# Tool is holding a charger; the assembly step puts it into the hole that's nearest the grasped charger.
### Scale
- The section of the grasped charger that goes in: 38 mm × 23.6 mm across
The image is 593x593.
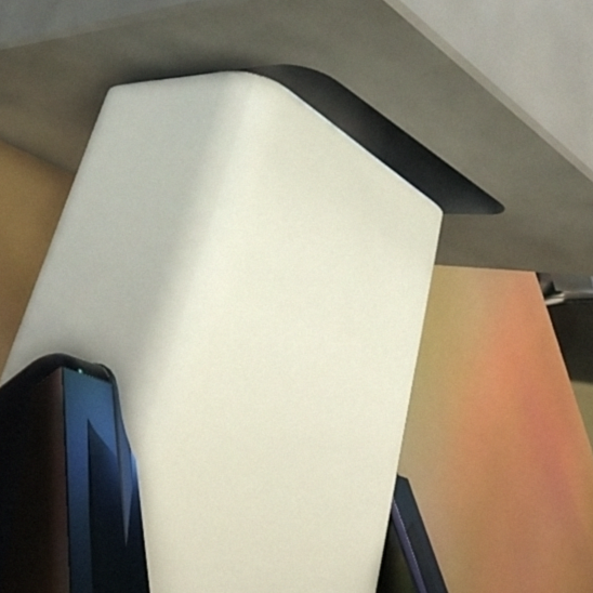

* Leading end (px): (286, 150)
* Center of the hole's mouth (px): (335, 151)
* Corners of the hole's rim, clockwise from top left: (134, 81), (308, 59), (521, 215), (353, 211)
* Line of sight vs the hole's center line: 72°
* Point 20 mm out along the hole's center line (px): (289, 330)
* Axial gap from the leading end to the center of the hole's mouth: 1.4 mm
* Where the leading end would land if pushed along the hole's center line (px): (289, 139)
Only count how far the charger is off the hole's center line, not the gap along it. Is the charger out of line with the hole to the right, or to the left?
left
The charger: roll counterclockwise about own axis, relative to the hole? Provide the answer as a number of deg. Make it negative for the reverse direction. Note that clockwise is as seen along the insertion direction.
-2
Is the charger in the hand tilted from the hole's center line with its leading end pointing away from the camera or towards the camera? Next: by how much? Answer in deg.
1° away
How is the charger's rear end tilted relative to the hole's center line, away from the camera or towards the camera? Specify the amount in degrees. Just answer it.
1° towards
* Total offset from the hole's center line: 5.3 mm
